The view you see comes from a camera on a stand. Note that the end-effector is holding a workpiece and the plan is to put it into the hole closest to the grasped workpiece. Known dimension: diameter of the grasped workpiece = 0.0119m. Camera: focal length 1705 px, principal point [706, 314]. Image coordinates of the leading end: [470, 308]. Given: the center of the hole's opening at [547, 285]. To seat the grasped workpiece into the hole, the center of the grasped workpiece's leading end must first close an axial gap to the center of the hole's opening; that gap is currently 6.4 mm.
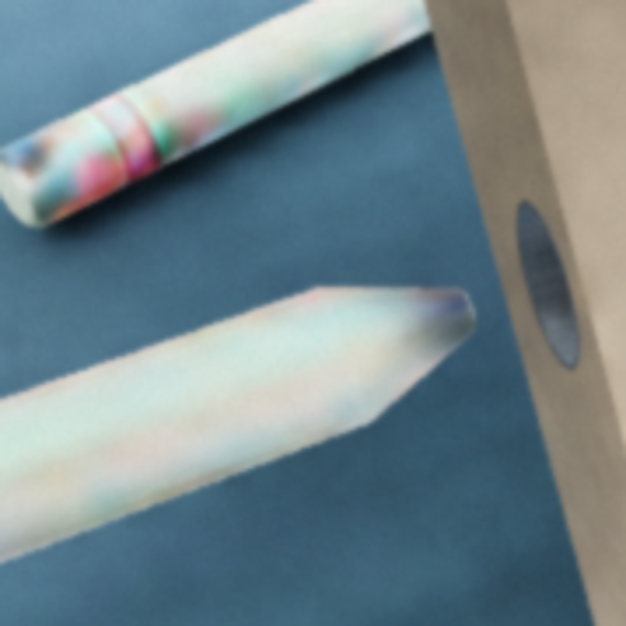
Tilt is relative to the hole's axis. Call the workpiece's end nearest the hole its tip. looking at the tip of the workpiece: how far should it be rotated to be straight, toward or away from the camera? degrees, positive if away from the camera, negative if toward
+2°
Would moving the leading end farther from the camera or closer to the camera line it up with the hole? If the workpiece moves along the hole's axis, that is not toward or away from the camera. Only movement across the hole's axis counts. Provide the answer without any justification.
closer
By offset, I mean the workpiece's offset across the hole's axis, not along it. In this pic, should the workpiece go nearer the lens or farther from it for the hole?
Nearer
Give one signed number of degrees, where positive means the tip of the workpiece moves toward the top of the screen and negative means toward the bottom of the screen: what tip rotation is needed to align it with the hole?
-4
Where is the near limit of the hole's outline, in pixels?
[565, 280]
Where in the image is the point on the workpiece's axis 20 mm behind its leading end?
[241, 392]
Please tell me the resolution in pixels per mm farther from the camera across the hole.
2.7
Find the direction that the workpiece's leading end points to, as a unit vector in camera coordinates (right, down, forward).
[0.90, -0.35, 0.27]
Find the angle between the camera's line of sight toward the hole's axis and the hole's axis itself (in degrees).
77
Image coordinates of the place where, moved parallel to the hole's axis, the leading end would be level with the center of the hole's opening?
[540, 288]
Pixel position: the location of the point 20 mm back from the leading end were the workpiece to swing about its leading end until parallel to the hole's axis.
[236, 377]
